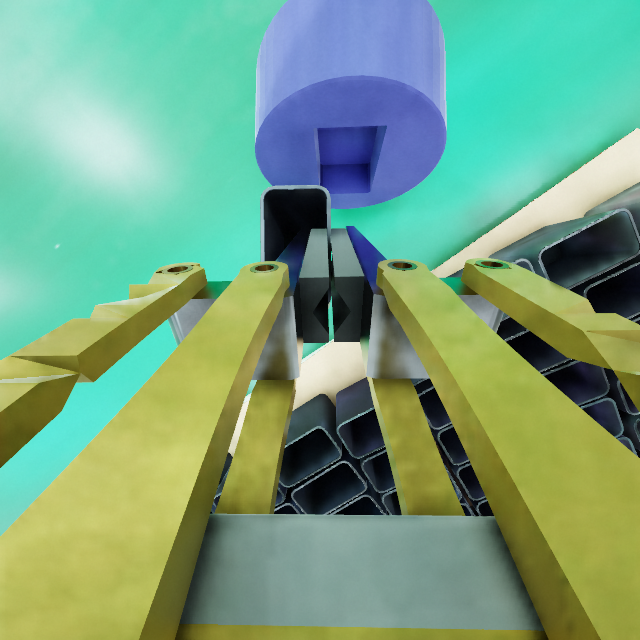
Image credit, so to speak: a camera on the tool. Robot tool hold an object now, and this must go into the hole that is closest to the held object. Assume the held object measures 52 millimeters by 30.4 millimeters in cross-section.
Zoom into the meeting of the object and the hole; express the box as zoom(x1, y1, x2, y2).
zoom(130, 50, 430, 350)
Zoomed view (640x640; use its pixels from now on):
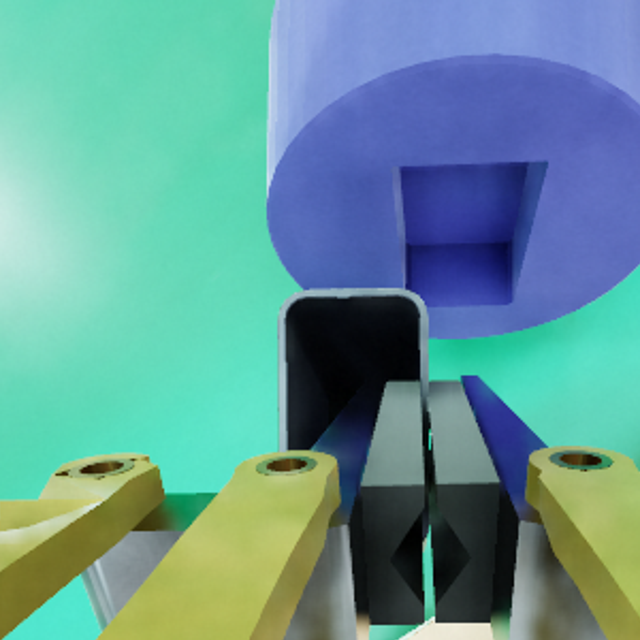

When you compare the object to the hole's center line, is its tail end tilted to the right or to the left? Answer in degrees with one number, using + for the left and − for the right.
-1

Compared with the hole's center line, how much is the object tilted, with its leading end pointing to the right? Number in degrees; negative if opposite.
-1

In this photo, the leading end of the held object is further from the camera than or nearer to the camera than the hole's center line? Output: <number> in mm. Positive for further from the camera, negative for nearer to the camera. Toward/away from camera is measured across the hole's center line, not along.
-3.7

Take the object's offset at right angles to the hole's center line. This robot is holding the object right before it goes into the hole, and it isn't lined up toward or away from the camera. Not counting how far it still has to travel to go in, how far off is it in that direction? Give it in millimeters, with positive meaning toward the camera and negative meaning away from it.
+3.7 mm

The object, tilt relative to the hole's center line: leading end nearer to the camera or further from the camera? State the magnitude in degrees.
Nearer, 2°

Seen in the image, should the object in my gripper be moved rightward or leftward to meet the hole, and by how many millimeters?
Rightward, 24.7 mm

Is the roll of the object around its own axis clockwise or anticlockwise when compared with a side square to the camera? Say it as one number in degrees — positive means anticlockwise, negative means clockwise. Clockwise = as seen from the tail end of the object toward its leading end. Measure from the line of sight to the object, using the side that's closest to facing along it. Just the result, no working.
5

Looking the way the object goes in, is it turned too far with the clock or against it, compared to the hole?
With it

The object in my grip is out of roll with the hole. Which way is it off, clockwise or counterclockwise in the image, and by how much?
Clockwise, by 2°.

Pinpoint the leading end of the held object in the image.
(364, 345)

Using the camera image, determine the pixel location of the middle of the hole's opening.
(462, 249)

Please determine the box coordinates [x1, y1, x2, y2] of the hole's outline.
[390, 160, 549, 307]

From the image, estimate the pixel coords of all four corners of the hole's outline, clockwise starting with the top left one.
(390, 167), (549, 160), (512, 305), (405, 307)

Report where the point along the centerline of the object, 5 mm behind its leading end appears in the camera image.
(365, 365)

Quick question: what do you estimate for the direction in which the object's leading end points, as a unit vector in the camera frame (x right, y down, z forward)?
[-0.01, -1.00, 0.02]

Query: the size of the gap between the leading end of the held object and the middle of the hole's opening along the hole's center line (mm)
27.1 mm

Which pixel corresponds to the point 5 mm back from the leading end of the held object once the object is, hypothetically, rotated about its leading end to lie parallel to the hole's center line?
(364, 364)

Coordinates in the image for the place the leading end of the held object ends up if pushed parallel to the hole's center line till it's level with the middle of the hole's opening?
(366, 239)
